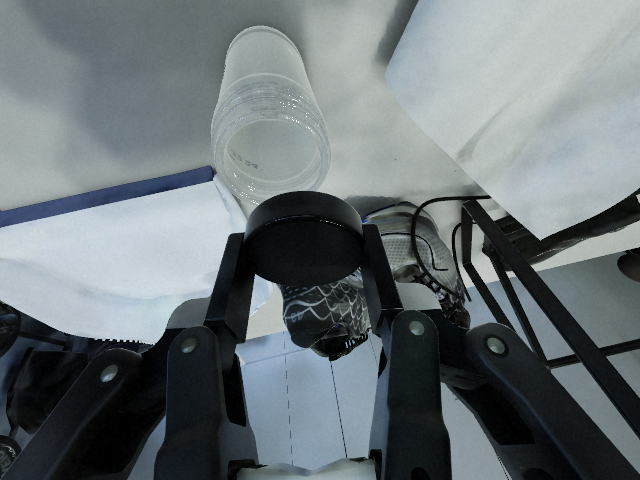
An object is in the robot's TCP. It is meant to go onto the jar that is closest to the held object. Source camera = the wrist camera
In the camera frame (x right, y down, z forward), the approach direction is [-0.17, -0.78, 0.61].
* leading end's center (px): (305, 234)
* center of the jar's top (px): (274, 169)
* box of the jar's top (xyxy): [214, 111, 329, 209]
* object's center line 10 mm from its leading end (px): (305, 253)
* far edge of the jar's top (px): (281, 209)
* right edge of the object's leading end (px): (361, 232)
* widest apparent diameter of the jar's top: 116 px
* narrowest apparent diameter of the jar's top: 98 px
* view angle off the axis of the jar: 35°
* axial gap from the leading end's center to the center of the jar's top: 13.3 mm
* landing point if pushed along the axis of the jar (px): (301, 213)
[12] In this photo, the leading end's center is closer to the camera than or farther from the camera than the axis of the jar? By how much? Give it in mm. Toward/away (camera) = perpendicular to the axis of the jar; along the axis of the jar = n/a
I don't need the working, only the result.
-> 25.4 mm farther
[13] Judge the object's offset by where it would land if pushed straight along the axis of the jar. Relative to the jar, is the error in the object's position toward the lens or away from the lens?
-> Away from the lens
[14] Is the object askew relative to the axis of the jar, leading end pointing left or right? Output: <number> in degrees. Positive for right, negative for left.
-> 7
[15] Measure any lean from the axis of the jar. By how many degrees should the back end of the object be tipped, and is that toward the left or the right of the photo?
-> 7°, toward the right.
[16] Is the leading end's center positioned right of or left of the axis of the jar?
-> right
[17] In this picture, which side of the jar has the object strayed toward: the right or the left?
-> It has strayed toward the right.
